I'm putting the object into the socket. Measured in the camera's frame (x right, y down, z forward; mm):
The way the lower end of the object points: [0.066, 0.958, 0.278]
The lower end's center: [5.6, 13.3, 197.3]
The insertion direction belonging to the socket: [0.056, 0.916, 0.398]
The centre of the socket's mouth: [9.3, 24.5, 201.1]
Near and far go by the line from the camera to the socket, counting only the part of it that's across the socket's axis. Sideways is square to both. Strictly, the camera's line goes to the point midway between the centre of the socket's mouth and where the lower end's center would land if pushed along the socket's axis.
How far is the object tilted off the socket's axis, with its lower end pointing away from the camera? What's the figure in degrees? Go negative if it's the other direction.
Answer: -7.3

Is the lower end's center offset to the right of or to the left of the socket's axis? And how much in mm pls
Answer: Left, 3.1 mm

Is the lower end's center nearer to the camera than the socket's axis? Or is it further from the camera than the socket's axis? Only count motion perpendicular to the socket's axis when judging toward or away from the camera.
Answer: Further

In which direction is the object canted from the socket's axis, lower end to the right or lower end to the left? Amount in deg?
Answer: Right, 0.7°
